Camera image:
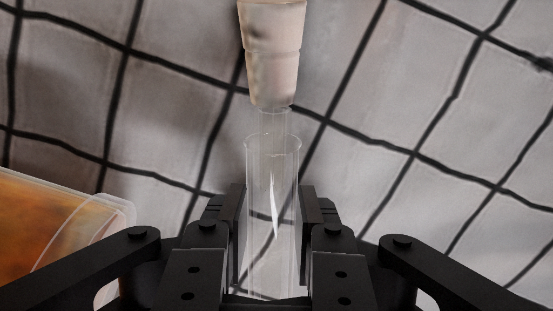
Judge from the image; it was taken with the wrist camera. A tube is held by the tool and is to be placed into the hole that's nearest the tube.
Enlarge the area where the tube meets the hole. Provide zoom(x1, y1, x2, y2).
zoom(220, 60, 370, 210)
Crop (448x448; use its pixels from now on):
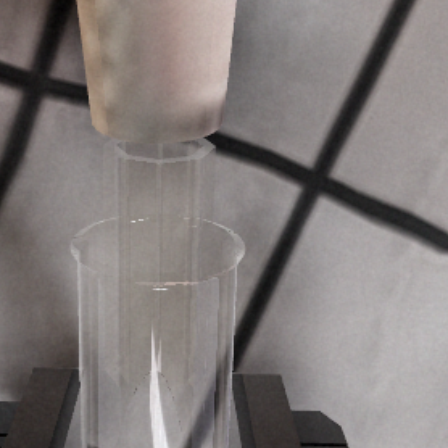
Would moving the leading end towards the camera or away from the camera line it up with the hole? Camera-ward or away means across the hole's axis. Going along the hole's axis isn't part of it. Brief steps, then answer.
Leading end at (159,145), hole at (157,123)
Gap along the axis ≈ 3.2 mm
Pushed straight in, it lands at (159,119)
Its miss has a component of 4.3 px away from the camera
Scale that way ≈ 2.75 px/mm
Offset = 4.3 / 2.75 = 1.6 mm
=> Towards
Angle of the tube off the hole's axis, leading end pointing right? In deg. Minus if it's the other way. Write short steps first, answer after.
Leading end at (159,145)
30 mm back along its center line: (156,373)
If it were straight, that would be at (161,370)
The difference has a component of 5.3 px left
At about 7.92 px/mm, that's 5.3 / 7.92 = 0.7 mm
Its tail end leans asin(0.7 / 30) = 1° that way, so its leading end points right
=> 1
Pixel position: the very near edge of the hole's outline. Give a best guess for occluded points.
(157,143)
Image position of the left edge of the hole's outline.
(98,124)
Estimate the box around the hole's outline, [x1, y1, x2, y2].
[98, 106, 215, 142]
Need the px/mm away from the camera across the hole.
2.8
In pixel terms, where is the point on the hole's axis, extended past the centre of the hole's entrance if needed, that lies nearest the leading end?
(157,150)
